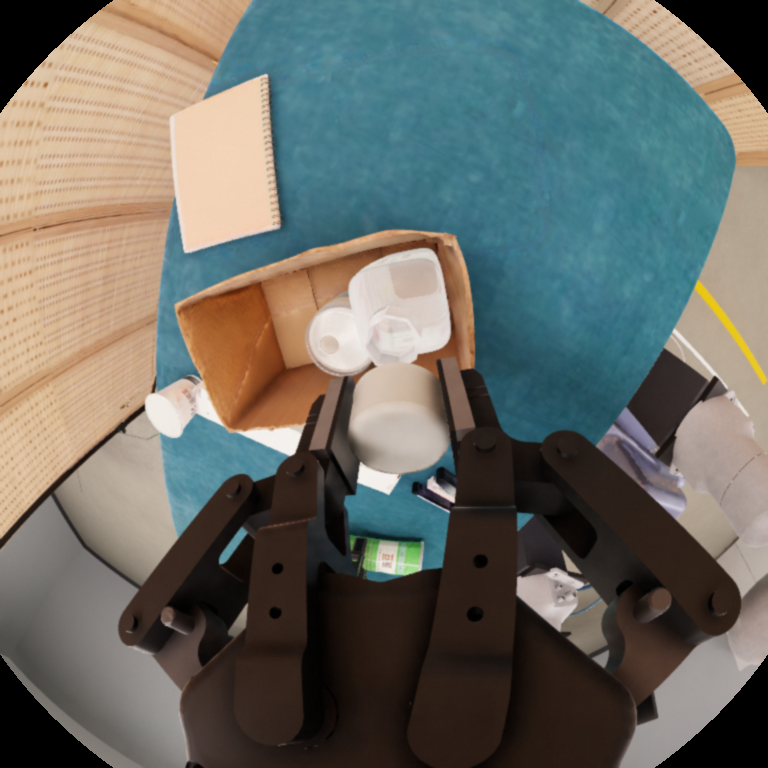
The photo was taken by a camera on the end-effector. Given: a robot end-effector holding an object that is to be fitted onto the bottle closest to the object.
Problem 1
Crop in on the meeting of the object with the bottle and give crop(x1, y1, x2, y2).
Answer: crop(260, 270, 480, 490)
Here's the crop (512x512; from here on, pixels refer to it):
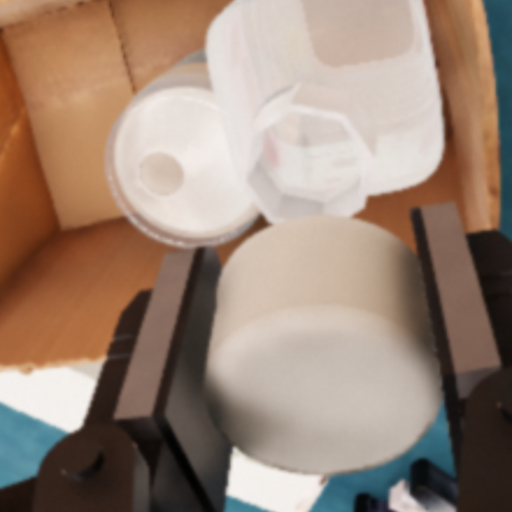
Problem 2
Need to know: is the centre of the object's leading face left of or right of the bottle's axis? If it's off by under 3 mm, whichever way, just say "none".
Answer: Right
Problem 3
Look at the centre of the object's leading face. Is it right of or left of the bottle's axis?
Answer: Right
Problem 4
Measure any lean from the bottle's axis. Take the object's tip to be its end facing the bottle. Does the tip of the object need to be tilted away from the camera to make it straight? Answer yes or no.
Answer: yes
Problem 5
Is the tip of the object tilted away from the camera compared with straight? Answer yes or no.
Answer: no
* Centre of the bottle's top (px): (305, 171)
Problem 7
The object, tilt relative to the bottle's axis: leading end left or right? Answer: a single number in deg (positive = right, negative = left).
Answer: -7
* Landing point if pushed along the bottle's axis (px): (341, 212)
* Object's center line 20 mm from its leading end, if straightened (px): (308, 382)
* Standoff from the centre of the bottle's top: 35.2 mm
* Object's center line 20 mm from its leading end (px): (322, 402)
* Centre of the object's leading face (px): (324, 304)
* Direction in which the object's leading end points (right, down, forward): [0.04, -0.60, 0.80]
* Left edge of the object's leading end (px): (217, 284)
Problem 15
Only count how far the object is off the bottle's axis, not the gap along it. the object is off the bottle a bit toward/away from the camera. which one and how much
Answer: away, 6.3 mm
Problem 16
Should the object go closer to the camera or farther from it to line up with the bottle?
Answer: Closer
